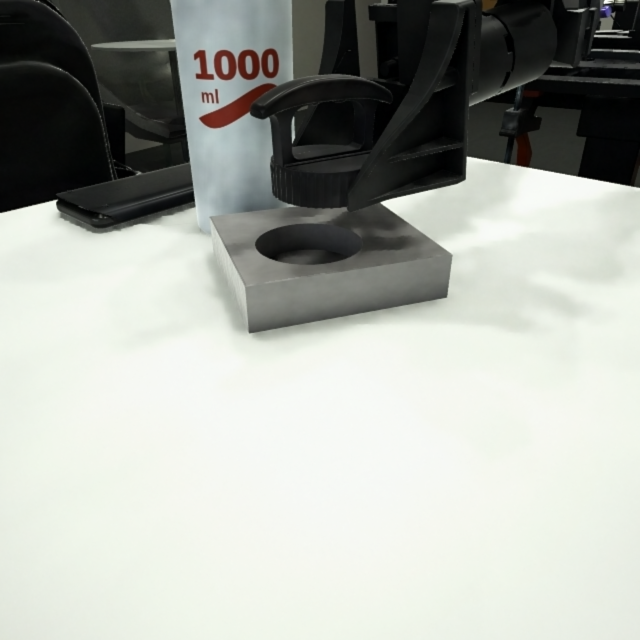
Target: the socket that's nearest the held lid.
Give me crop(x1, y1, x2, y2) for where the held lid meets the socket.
crop(180, 40, 440, 300)
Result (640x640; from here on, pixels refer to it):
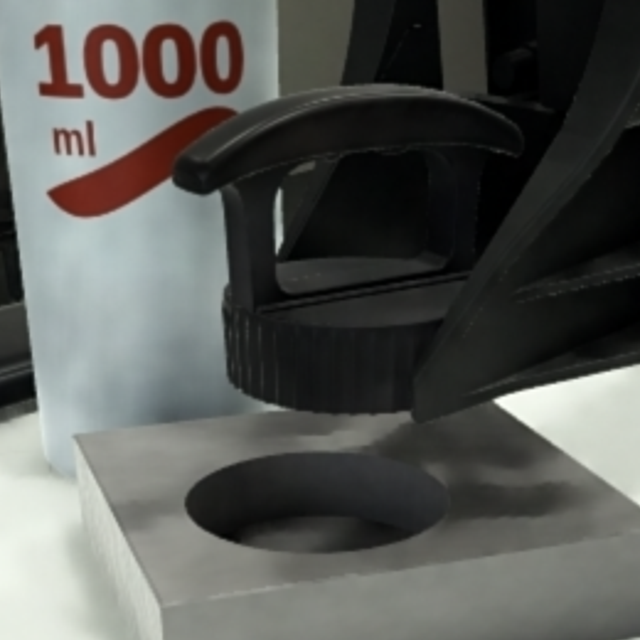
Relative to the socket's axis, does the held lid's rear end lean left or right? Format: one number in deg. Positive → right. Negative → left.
0
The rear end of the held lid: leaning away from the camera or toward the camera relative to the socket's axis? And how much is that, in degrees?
toward, 1 deg
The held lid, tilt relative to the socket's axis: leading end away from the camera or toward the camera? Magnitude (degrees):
away, 1 deg
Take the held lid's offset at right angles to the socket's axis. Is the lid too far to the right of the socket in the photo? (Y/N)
Y
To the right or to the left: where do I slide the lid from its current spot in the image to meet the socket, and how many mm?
To the left, 10.6 mm
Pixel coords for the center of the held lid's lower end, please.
[355, 372]
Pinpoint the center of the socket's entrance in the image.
[317, 498]
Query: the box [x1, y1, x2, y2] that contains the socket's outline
[184, 451, 449, 553]
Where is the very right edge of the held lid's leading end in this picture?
[483, 372]
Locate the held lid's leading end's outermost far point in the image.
[353, 335]
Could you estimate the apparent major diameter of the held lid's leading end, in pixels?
255 px
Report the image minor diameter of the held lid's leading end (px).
80 px
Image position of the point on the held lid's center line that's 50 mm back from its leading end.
[356, 173]
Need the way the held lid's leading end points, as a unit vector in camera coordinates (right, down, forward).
[0.00, 0.86, 0.52]
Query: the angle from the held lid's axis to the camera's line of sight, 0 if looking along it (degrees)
72 deg
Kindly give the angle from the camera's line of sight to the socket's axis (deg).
68 deg
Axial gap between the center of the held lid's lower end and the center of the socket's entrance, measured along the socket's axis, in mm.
34.8 mm
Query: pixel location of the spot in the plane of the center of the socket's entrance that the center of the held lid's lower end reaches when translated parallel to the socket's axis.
[355, 495]
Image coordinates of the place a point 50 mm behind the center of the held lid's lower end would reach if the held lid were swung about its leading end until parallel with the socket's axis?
[355, 173]
